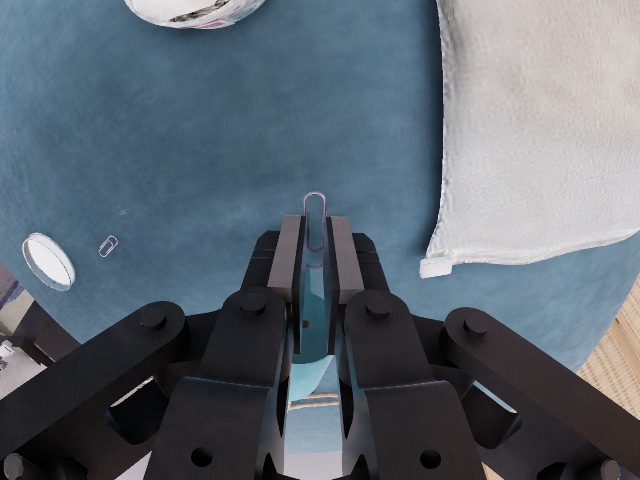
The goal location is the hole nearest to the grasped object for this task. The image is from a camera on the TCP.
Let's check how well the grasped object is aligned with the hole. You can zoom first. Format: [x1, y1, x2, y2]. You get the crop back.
[230, 160, 420, 350]
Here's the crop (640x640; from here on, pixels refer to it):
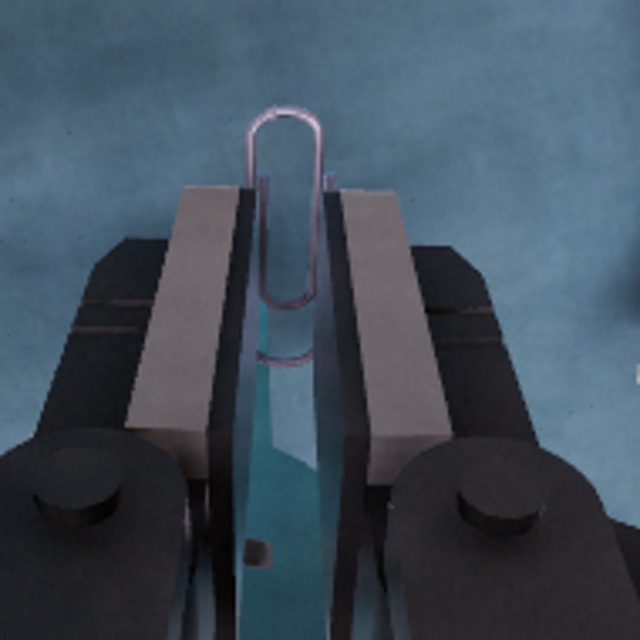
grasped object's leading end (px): [285, 367]
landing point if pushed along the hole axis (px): [243, 515]
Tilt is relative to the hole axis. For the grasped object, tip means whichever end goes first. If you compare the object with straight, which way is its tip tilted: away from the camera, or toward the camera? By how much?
Toward the camera, 5 degrees
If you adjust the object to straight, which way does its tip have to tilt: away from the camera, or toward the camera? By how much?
Away from the camera, 5 degrees
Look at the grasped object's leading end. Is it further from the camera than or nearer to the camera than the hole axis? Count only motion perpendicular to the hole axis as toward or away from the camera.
further
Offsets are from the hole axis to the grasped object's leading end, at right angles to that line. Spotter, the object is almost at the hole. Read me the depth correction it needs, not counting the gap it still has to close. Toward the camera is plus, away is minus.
+6 mm
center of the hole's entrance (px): [220, 548]
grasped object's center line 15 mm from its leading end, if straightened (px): [317, 252]
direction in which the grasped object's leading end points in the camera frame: [-0.03, 0.86, 0.50]
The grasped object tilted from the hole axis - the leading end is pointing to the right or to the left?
right
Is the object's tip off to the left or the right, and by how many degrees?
The right, 12°
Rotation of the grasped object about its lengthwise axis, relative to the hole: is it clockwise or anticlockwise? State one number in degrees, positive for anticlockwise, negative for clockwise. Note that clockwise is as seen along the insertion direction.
4
